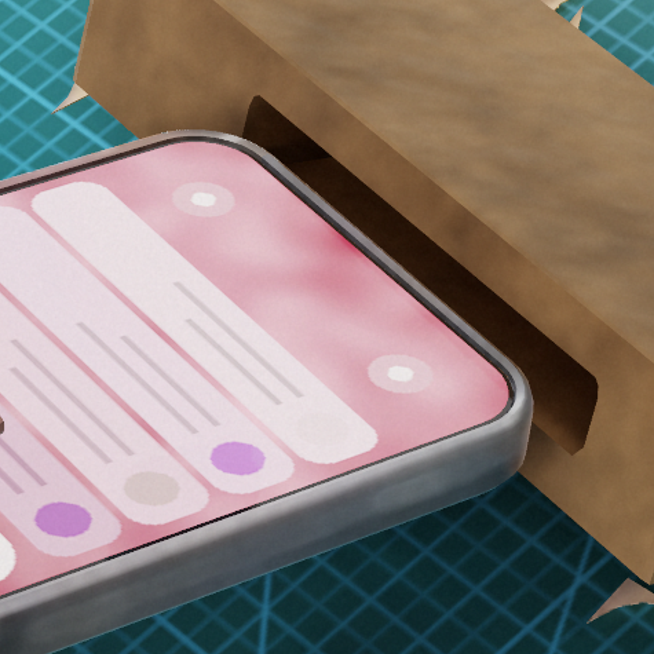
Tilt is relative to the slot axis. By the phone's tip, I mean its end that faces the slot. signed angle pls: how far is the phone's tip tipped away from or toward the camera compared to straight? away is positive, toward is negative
-4°
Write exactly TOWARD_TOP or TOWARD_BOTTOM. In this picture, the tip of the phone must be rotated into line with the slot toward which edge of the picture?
TOWARD_BOTTOM
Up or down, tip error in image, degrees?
Up 7°
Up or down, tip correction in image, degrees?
Down 7°
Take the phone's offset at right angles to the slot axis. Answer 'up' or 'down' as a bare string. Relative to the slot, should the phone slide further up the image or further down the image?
up
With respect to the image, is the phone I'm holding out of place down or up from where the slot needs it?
down
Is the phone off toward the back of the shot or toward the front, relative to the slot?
Toward the back
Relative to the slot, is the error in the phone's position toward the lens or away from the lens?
Away from the lens
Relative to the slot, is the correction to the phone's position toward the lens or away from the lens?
Toward the lens
